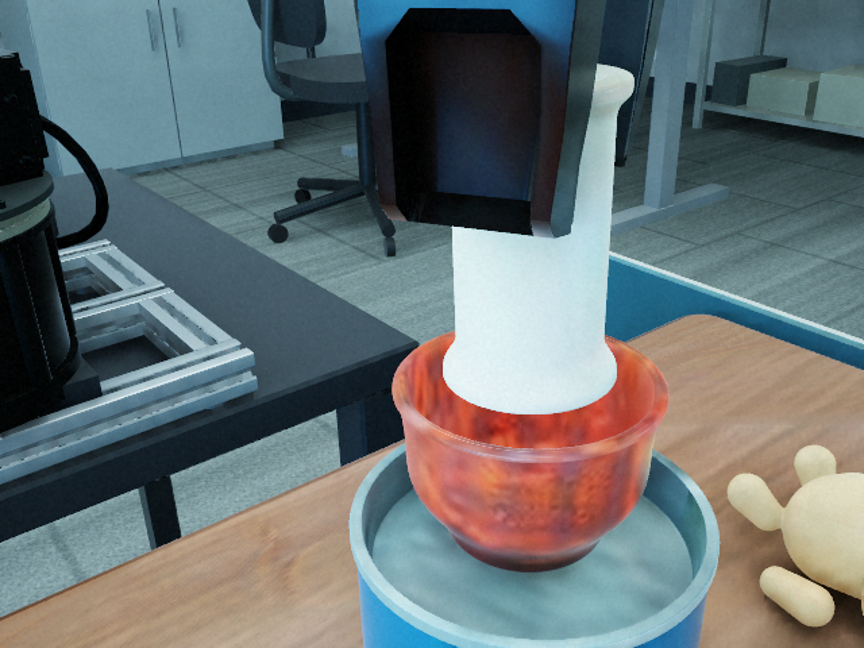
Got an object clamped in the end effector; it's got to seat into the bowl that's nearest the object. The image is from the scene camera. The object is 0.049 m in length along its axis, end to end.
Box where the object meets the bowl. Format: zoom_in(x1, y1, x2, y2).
zoom_in(340, 140, 760, 560)
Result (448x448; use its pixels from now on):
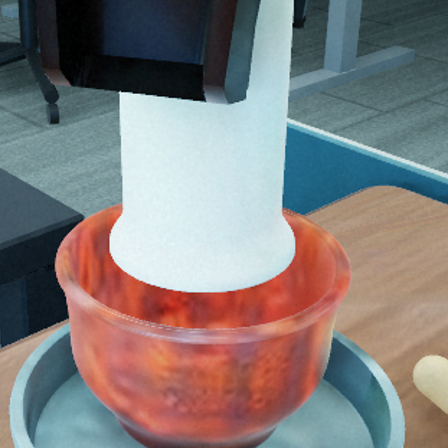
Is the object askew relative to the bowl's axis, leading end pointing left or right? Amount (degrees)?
Right, 0.9°
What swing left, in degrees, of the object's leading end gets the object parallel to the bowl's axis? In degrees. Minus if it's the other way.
0.9
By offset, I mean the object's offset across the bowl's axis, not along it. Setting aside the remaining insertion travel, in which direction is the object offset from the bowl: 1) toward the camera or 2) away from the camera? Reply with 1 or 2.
1
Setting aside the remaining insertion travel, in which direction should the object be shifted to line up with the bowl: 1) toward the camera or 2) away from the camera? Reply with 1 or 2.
2
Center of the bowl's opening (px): x=201, y=253
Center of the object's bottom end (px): x=201, y=246
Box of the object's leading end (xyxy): [109, 206, 294, 293]
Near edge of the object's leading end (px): x=199, y=293
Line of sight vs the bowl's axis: 60.9°
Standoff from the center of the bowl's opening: 1.8 mm
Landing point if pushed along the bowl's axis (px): x=201, y=255
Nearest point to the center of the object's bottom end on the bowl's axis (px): x=201, y=243
